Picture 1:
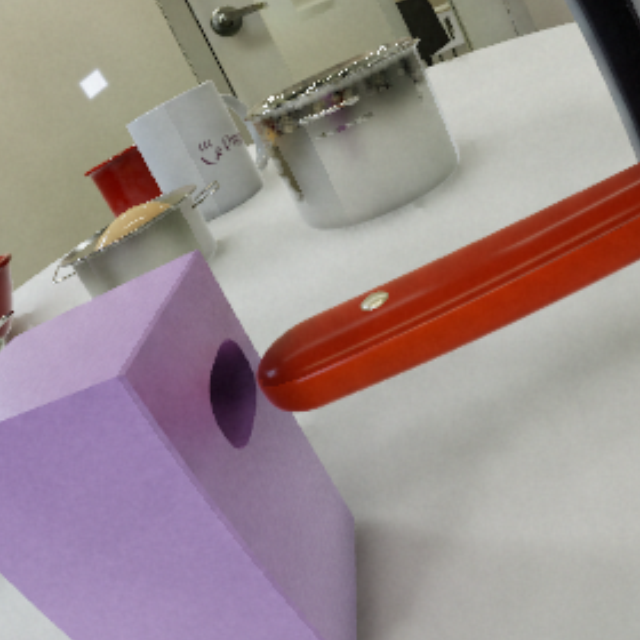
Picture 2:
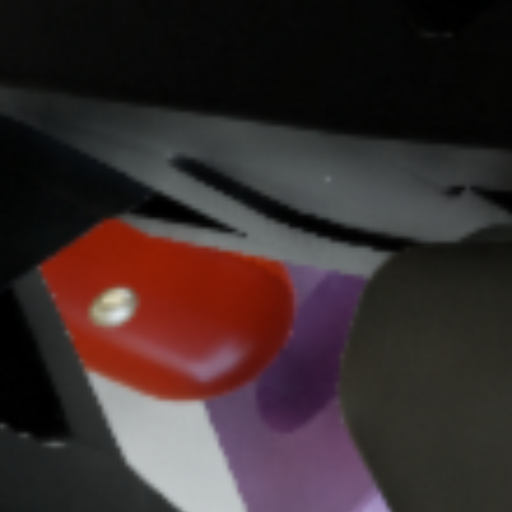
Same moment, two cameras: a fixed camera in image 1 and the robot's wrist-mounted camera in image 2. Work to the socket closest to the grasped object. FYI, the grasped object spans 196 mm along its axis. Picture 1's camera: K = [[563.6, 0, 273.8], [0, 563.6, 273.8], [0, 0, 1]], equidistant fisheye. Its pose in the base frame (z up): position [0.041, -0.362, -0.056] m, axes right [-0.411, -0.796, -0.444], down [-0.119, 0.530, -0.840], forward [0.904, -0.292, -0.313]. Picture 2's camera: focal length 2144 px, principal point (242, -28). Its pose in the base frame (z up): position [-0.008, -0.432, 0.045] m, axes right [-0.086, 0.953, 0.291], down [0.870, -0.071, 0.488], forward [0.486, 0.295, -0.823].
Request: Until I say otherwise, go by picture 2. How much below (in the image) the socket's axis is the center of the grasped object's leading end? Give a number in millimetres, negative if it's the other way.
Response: 3
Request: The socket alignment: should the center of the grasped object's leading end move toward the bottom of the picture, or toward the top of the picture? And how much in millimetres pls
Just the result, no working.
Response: Up, 3 mm
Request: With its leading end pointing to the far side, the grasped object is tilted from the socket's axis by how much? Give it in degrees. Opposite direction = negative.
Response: 4
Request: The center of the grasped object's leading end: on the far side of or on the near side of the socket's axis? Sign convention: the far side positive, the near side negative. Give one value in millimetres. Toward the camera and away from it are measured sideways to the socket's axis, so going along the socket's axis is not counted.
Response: 4
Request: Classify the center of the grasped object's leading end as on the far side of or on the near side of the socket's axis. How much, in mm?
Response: Far side, 4 mm
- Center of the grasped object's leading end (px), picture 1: (262, 382)
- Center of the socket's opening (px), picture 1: (235, 390)
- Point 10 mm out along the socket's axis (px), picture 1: (300, 366)
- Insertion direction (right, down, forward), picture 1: [-0.89, 0.38, 0.24]
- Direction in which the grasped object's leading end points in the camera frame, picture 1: [-0.86, 0.40, 0.30]
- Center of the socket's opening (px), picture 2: (328, 337)
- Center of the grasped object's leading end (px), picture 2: (269, 345)
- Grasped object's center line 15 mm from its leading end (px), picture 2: (144, 288)
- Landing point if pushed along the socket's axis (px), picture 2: (288, 354)
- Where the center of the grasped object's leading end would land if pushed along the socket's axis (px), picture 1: (247, 387)
